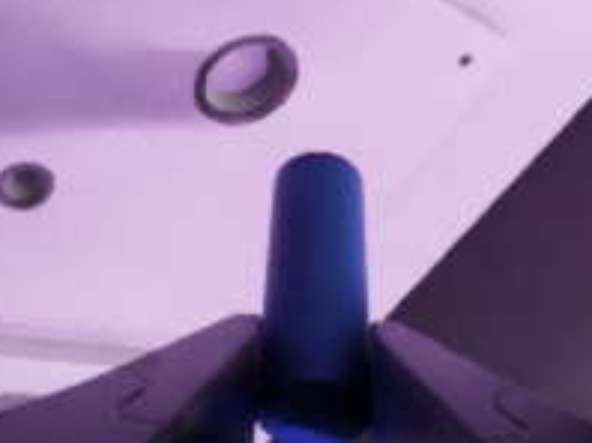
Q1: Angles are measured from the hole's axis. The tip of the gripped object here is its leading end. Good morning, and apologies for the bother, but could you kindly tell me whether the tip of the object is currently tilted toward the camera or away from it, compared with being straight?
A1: Away
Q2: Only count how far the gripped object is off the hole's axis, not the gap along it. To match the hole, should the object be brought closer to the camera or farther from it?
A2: Closer
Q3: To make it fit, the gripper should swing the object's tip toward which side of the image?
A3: Left
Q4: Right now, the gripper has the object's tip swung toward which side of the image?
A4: Right
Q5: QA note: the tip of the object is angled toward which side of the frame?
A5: Right
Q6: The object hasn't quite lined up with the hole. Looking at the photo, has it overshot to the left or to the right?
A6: It has overshot to the right.
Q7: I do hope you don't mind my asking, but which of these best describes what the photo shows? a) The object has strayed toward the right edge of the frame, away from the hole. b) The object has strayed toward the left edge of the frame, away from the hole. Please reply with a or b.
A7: a
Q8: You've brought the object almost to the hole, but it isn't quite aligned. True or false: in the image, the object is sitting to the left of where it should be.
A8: False
